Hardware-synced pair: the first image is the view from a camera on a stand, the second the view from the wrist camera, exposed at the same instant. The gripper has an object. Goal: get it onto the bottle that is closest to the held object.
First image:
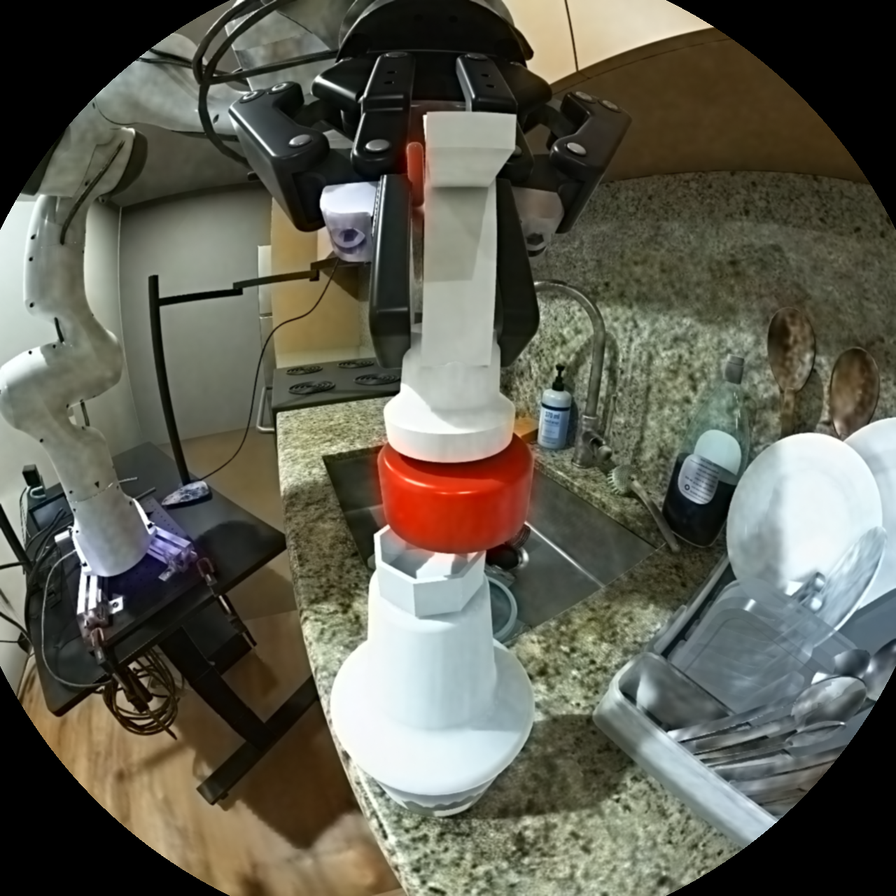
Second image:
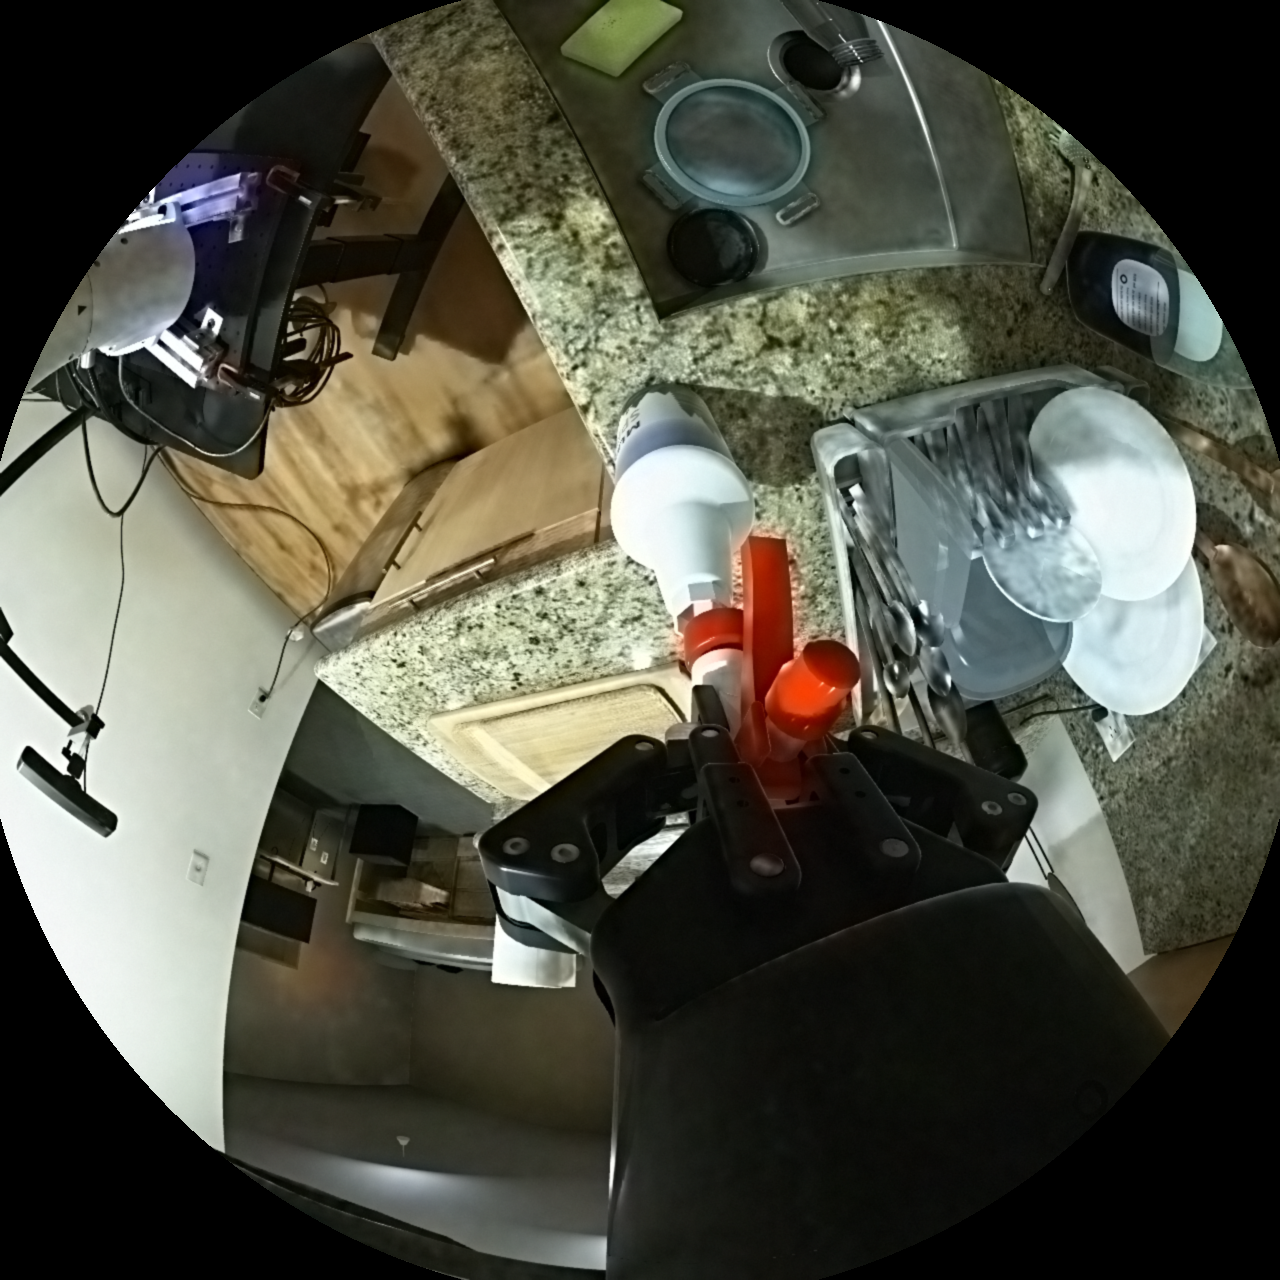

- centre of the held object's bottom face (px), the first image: (456, 503)
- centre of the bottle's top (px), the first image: (428, 543)
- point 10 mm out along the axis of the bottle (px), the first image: (428, 508)
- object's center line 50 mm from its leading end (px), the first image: (454, 269)
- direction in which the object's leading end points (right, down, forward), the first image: [0.01, 0.89, 0.46]
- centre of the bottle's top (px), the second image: (703, 621)
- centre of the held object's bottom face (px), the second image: (721, 634)
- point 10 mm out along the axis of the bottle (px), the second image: (706, 638)
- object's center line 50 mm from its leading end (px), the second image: (734, 740)
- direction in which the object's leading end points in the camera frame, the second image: [0.01, -0.77, 0.64]
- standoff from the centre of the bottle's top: 9.9 mm
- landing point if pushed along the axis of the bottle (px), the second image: (718, 618)
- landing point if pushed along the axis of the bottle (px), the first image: (454, 536)
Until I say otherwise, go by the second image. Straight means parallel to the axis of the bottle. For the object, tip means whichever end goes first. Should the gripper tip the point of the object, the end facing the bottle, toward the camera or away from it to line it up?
Away from it
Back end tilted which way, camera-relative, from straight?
Away from the camera.
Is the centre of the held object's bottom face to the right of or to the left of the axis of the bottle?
right
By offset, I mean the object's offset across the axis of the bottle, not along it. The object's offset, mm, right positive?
6.8 mm
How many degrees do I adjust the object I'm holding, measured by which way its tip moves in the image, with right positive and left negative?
-3°
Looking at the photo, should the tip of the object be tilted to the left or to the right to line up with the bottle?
To the left.
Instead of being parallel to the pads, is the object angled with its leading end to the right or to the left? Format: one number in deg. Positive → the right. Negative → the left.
+1
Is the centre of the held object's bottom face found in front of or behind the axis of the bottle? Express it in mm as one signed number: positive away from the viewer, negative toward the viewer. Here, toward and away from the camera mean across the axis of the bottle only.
-0.3
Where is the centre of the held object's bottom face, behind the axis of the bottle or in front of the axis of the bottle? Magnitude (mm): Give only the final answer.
in front, 0.3 mm
